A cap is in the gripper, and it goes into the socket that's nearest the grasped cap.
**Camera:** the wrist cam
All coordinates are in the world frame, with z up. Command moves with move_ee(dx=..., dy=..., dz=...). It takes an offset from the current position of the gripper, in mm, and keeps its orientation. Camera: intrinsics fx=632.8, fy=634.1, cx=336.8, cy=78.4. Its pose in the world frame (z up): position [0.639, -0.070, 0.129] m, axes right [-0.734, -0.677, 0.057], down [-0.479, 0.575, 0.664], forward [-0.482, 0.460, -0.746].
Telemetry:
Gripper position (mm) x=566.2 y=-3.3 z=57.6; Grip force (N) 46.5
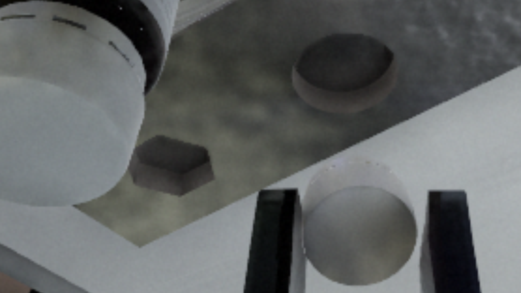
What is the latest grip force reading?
46.5 N

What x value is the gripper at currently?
566.2 mm

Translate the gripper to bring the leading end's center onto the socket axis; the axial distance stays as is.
move_ee(dx=1.2, dy=-1.9, dz=0.0)

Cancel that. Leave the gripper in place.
move_ee(dx=0.0, dy=0.0, dz=0.0)
